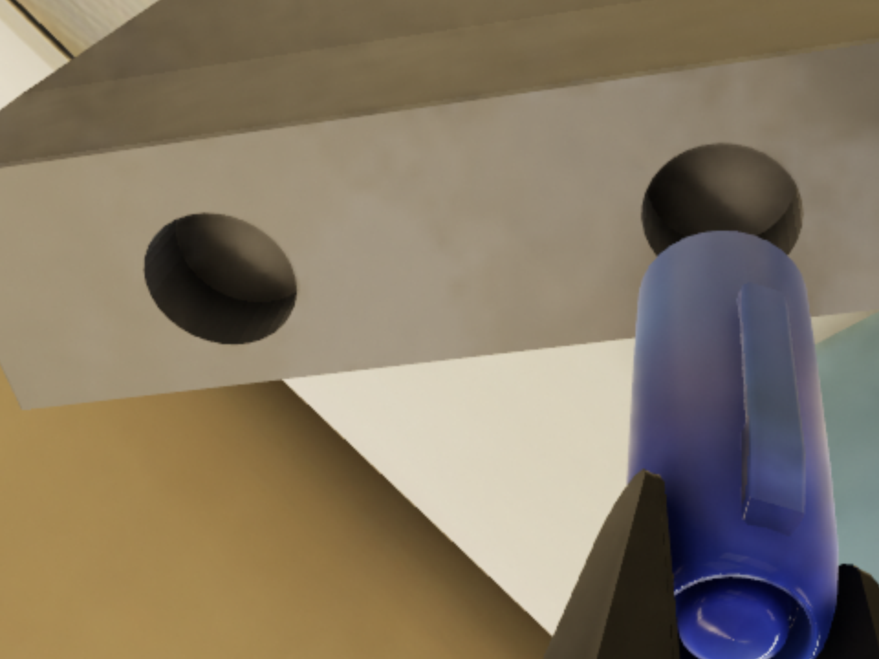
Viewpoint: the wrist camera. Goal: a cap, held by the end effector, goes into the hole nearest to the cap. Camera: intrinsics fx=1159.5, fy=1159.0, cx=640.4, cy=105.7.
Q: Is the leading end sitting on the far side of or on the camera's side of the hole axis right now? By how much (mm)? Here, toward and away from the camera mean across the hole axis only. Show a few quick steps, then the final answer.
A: Leading end at x=722, y=300, hole at x=721, y=216
Gap along the axis ≈ 31.3 mm
Pushed straight in, it lands at x=718, y=168
Its miss has a component of 47.5 px towards the camera
Scale that way ≈ 6.6 px/mm
Offset = 47.5 / 6.6 = 7.2 mm
Final answer: 7.2 mm to the camera's side
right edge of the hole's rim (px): x=803, y=213
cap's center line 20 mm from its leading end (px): x=727, y=422
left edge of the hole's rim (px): x=641, y=218
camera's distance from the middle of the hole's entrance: 15.8 cm
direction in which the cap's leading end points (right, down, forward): [0.04, -0.41, 0.91]
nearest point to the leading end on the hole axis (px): x=727, y=355
